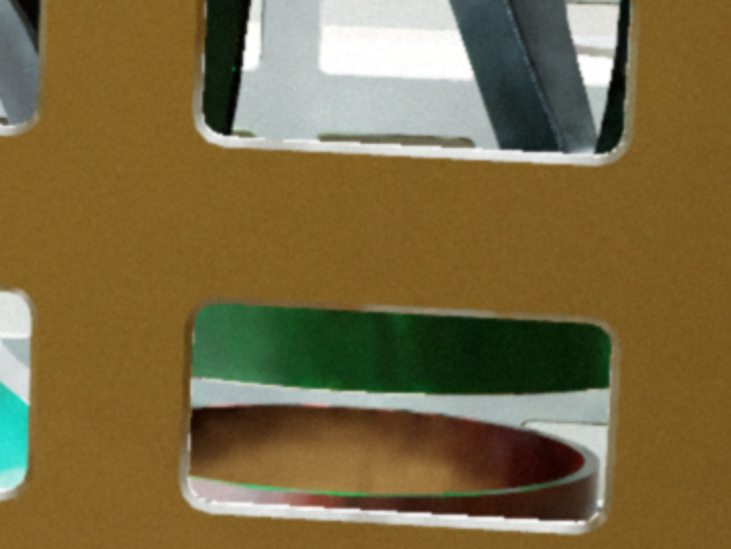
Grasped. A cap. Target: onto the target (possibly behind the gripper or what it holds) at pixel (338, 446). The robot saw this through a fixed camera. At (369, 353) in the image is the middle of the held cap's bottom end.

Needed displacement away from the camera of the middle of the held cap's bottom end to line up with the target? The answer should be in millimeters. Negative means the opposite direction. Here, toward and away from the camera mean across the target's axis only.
-2
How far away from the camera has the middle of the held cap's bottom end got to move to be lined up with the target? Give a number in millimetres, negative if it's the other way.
-2
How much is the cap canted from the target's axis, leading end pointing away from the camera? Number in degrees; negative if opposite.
-1
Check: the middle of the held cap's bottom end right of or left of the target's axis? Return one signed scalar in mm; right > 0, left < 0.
3
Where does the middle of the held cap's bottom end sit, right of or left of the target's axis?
Right
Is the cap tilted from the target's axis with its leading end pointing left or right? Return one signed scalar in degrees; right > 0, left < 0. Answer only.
0
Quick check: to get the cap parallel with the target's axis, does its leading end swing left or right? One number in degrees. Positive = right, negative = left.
0
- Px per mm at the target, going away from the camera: 1.5
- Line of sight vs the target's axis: 80°
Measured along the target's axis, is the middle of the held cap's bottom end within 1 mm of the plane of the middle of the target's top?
No
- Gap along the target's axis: 11 mm
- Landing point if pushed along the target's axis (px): (365, 445)
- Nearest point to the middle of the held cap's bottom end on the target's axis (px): (342, 354)
